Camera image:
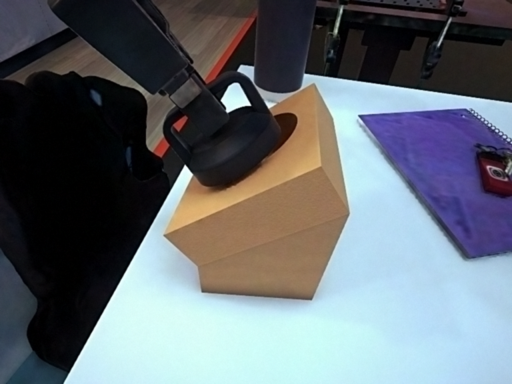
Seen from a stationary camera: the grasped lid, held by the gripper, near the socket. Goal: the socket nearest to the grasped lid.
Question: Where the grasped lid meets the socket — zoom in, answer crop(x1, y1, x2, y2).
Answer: crop(170, 90, 350, 270)
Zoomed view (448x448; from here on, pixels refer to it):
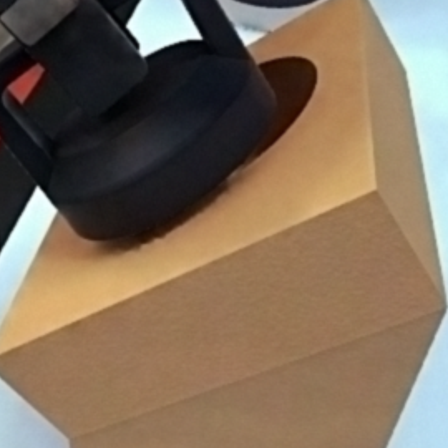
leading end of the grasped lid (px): (170,157)
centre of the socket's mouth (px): (213,131)
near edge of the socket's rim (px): (245,167)
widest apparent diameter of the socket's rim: 238 px
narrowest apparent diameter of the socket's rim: 84 px
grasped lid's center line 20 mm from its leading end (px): (134,106)
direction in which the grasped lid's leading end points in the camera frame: [0.51, 0.70, 0.49]
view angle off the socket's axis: 69.5°
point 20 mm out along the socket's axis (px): (178,81)
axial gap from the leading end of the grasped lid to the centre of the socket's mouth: 4.5 mm
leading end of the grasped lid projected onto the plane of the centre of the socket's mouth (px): (178,168)
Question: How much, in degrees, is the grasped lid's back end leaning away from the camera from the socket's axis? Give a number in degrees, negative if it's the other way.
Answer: -1.3
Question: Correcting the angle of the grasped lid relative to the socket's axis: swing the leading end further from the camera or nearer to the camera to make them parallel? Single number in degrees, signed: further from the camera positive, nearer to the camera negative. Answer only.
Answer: -1.3
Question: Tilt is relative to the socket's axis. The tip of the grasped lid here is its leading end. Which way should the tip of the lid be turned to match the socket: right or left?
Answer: Right
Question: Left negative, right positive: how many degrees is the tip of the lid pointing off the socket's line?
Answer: -2.2°
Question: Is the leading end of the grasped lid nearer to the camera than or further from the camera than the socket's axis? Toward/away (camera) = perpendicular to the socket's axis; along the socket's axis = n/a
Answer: nearer
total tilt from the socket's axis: 2.6°
